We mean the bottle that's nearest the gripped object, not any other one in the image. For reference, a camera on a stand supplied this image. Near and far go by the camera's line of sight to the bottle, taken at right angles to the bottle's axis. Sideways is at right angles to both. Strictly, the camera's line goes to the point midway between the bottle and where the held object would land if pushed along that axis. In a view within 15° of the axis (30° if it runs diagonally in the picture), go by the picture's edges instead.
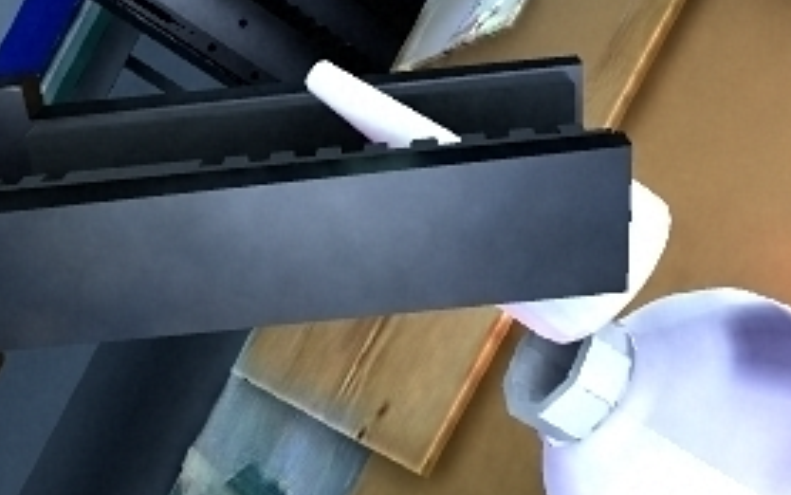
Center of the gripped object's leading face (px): (608, 273)
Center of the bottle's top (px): (545, 359)
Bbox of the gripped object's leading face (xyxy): [546, 198, 676, 348]
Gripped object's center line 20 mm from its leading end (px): (447, 162)
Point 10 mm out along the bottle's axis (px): (467, 312)
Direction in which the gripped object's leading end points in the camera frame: [0.82, 0.46, 0.35]
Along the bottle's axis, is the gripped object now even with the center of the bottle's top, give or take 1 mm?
Yes
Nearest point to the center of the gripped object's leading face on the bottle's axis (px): (543, 358)
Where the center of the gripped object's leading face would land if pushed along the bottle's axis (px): (609, 274)
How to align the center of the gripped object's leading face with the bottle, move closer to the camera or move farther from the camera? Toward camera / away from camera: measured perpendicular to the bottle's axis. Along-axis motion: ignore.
Farther
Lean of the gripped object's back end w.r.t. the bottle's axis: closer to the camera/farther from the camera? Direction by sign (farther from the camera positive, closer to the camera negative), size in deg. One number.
0
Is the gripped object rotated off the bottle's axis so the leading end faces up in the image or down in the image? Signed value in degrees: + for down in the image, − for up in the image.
1
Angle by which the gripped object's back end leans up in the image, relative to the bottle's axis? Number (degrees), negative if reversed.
1
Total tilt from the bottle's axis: 1 deg
